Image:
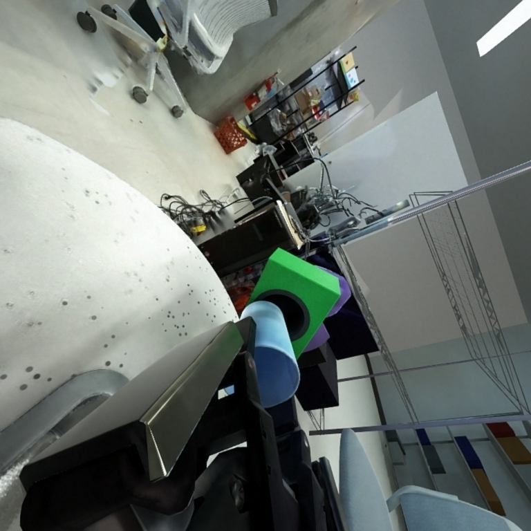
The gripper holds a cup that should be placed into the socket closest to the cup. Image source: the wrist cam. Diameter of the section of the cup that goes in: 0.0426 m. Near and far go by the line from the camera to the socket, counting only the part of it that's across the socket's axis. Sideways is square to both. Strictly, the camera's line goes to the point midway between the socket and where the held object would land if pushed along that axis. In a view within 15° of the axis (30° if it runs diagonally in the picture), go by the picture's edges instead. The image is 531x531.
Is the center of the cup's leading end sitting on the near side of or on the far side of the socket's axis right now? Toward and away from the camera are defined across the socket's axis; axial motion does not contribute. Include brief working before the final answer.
Leading end at [262, 319], socket at [279, 316]
Gap along the axis ≈ 5.4 mm
Pushed straight in, it lands at [263, 316]
Its miss has a component of 6.3 px to the far side
Scale that way ≈ 0.93 px/mm
Offset = 6.3 / 0.93 = 6.8 mm
Answer: Far side

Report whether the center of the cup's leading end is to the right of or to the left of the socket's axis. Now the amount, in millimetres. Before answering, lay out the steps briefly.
Leading end at [262, 319], socket at [279, 316]
Gap along the axis ≈ 5.4 mm
Pushed straight in, it lands at [263, 316]
Its miss has a component of 14.4 px left
Scale that way ≈ 1.11 px/mm
Offset = 14.4 / 1.11 = 13.0 mm
Answer: Left, 13.0 mm

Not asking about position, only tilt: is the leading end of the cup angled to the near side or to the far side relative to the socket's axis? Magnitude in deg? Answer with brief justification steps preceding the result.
Leading end at [262, 319]
50 mm back along its center line: [260, 359]
If it were straight, that would be at [242, 358]
The difference has a component of 5.3 px to the near side
At about 1.13 px/mm, that's 5.3 / 1.13 = 4.7 mm
Its tail end leans asin(4.7 / 50) = 5° that way, so its leading end points to the far side
Answer: Far side, 5 degrees

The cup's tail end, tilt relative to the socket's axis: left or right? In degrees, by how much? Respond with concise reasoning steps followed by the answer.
Leading end at [262, 319]
50 mm back along its center line: [260, 359]
If it were straight, that would be at [242, 358]
The difference has a component of 17.5 px right
At about 1.48 px/mm, that's 17.5 / 1.48 = 11.8 mm
Its tail end leans asin(11.8 / 50) = 14° that way, so its leading end points left
Answer: Right, 14 degrees
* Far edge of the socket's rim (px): [270, 335]
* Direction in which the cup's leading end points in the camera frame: [0.01, -0.30, 0.95]
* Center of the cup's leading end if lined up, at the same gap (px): [278, 320]
